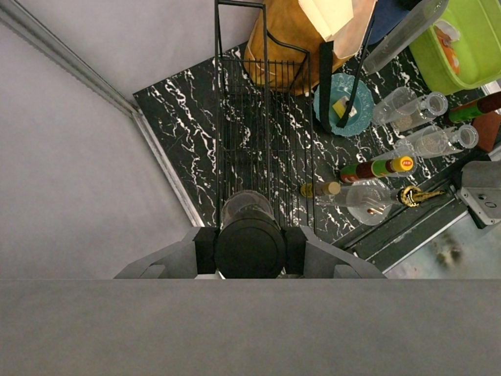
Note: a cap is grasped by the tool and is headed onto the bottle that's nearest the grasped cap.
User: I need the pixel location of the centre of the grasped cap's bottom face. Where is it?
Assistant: (250, 236)
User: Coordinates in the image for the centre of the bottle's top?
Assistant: (259, 233)
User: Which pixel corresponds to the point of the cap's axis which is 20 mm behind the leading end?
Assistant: (250, 251)
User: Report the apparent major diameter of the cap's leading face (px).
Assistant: 55 px
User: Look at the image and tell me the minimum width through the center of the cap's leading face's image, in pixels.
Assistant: 54 px
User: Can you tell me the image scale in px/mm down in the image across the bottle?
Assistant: 1.6
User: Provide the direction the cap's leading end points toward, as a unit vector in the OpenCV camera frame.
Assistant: [0.01, -0.05, 1.00]
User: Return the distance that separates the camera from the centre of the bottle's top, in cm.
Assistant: 10.8 cm
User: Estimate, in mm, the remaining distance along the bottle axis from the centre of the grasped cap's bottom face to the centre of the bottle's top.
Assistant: 6.2 mm
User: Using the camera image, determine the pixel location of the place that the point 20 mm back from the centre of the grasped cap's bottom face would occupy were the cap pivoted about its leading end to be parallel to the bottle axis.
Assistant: (254, 246)
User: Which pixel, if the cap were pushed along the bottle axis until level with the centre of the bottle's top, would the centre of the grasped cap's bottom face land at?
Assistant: (249, 234)
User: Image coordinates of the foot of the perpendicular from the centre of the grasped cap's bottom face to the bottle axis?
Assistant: (260, 236)
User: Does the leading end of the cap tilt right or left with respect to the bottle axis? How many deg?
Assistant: Right, 5.8 degrees
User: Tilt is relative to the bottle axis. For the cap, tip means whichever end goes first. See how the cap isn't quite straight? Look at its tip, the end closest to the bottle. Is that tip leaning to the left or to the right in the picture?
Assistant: Right
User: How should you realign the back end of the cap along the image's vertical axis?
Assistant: Tilt it up
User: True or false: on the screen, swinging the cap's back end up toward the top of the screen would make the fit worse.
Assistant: False
